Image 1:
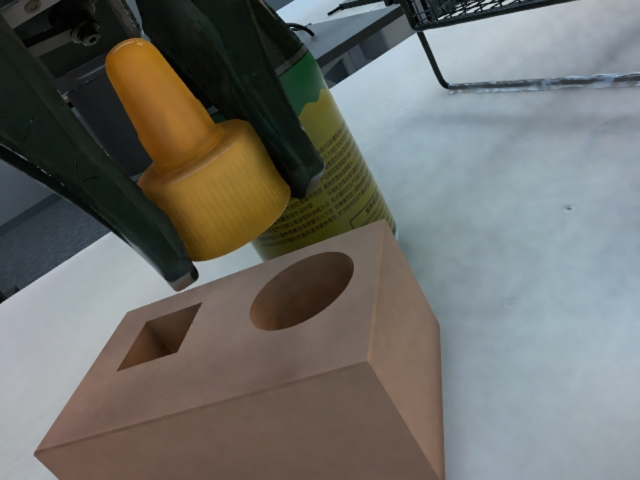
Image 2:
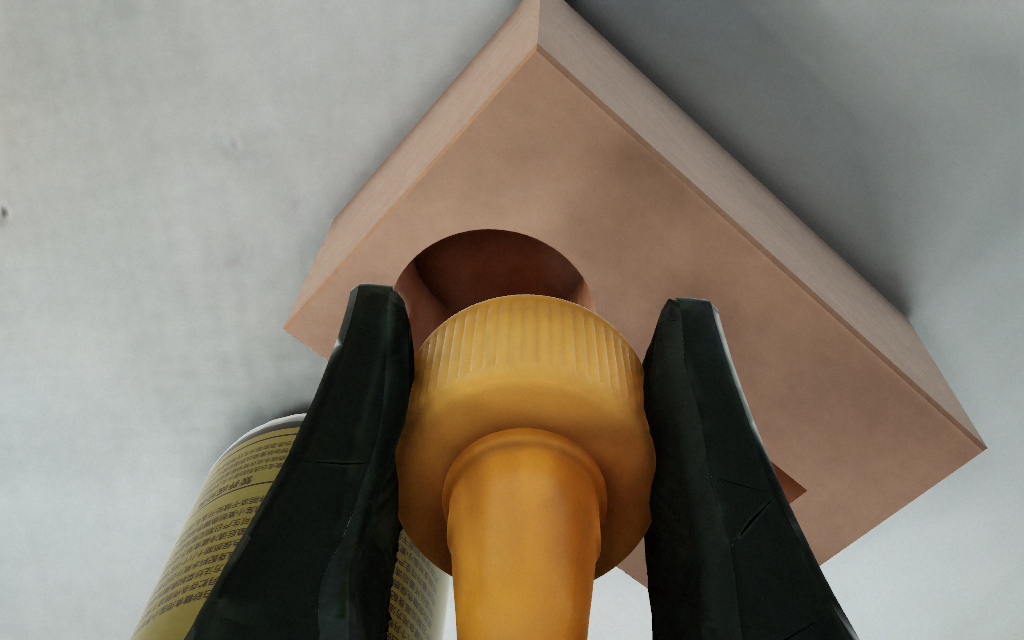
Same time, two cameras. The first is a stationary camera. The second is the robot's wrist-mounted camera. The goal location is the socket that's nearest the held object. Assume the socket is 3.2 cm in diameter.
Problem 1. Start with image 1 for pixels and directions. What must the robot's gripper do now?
Tilt the held object's tail end 4 degrees away from the viewer, pivoting on its leading end. Move the held object 4.8 mm to the right and 6.1 mm away from the viewer. Then slide it straight in.
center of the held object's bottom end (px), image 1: (234, 220)
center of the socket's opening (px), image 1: (300, 288)
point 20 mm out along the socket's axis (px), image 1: (264, 230)
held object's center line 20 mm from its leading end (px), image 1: (189, 150)
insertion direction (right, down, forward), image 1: [0.46, 0.78, 0.42]
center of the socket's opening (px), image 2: (492, 324)
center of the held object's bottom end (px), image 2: (526, 403)
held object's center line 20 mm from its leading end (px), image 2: (524, 497)
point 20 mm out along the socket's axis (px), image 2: (484, 396)
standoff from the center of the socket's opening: 28.7 mm
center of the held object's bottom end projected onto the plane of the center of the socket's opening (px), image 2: (531, 296)
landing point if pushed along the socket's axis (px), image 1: (291, 307)
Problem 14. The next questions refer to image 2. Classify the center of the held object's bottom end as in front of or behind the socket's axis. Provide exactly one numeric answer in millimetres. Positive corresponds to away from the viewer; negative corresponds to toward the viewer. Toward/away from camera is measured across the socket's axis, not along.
-5.4
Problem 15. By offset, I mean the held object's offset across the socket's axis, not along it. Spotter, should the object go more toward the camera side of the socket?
No
